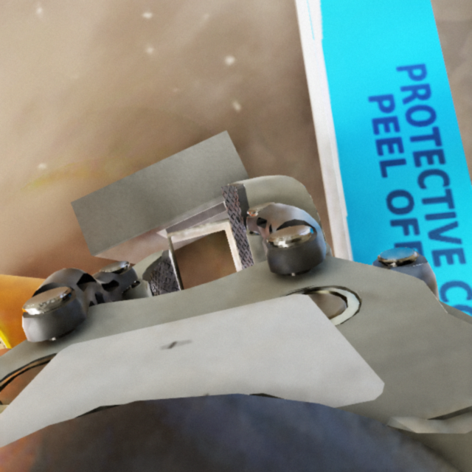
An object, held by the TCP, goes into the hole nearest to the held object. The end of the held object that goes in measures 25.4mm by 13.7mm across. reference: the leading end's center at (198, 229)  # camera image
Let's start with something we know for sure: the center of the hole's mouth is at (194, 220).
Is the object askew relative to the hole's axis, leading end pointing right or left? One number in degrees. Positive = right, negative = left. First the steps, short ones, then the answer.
Leading end at (198, 229)
20 mm back along its center line: (212, 278)
If it were straight, that would be at (219, 275)
The difference has a component of 7.3 px left
At about 2.61 px/mm, that's 7.3 / 2.61 = 2.8 mm
Its rear end leans asin(2.8 / 20) = 8° that way, so its leading end points right
Final answer: 8
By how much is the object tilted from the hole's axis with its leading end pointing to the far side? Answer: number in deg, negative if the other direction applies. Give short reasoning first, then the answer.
If it were straight, the object would be seen about 78° from end-on
It's seen about 78° from end-on
Its rear end leans 78 - 78 = 0°
Final answer: 0
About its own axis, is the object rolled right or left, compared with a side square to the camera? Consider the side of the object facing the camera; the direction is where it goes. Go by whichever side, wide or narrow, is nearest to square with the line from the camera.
Right
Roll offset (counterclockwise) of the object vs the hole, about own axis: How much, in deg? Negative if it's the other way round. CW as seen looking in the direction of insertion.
-12
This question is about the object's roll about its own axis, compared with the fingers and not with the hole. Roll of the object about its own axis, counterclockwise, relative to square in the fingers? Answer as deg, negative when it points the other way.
-10
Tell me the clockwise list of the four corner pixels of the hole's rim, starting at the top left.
(159, 231), (223, 202), (226, 210), (168, 237)
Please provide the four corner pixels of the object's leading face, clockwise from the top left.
(166, 233), (231, 217), (227, 225), (167, 240)
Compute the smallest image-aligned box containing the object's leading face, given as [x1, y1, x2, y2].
[166, 217, 231, 240]
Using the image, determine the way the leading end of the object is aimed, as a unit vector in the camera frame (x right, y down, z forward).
[-0.28, -0.94, 0.17]
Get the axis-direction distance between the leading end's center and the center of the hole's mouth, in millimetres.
4.0 mm
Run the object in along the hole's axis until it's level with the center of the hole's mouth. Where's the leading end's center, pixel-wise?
(194, 220)
